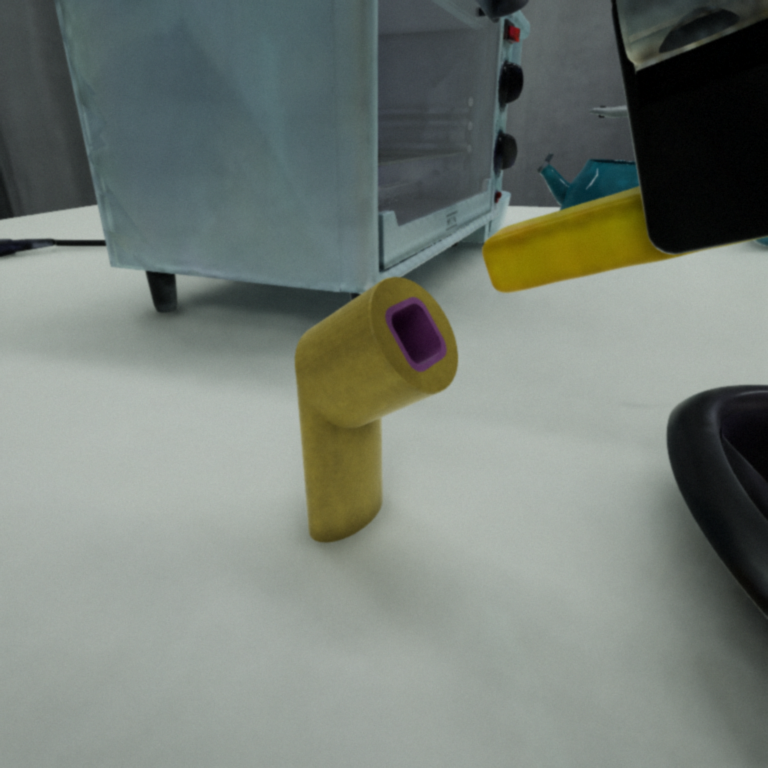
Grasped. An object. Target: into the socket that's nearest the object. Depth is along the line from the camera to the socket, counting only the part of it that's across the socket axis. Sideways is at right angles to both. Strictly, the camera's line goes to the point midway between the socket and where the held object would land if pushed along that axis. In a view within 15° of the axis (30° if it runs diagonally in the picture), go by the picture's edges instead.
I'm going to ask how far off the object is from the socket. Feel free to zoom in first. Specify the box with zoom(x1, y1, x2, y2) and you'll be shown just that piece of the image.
zoom(270, 20, 700, 450)
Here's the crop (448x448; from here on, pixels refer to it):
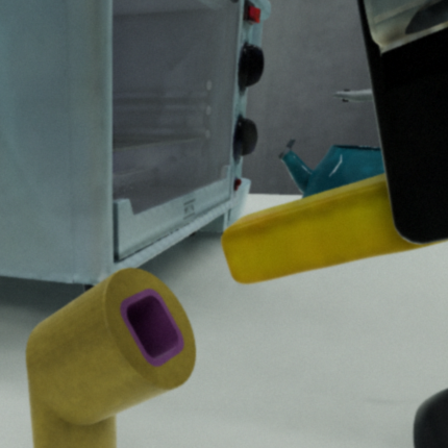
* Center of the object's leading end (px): (233, 253)
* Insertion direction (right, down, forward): [-0.68, 0.33, 0.66]
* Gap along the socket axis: 26 mm
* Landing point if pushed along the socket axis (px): (141, 307)
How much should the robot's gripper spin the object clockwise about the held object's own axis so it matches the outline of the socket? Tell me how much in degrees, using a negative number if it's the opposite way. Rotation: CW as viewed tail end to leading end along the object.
+7
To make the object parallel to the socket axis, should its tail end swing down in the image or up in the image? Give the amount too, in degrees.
15° up
